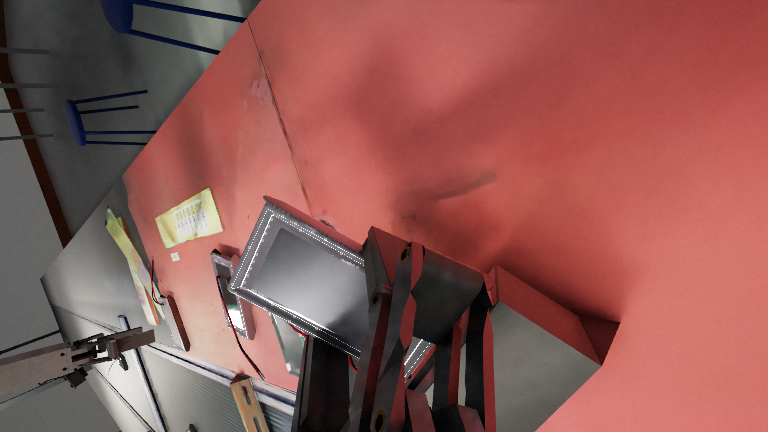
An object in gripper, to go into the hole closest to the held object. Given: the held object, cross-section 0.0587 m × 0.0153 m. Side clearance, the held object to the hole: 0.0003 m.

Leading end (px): [436, 344]
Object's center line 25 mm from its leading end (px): [396, 322]
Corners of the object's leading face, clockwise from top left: [463, 304], [464, 309], [409, 381], [410, 375]
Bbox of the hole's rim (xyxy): [400, 322, 459, 405]
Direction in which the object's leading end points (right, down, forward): [0.87, 0.49, 0.06]
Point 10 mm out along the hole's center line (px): [414, 352]
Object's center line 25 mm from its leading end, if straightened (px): [397, 318]
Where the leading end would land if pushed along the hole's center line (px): [439, 346]

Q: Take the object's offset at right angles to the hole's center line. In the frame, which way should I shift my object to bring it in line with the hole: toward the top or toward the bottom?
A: bottom

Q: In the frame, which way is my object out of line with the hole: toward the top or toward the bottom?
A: top

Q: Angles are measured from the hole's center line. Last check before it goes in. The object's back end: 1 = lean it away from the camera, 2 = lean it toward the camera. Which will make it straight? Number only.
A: 1

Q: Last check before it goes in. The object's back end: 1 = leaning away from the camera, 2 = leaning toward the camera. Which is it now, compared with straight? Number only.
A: 2

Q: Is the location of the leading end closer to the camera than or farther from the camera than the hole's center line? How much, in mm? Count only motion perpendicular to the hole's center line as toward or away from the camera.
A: Hard to tell from this view: probably between 4.0 mm closer and 6.0 mm farther. I'd look again from closer, or from another side.

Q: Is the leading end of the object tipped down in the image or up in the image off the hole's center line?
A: Up
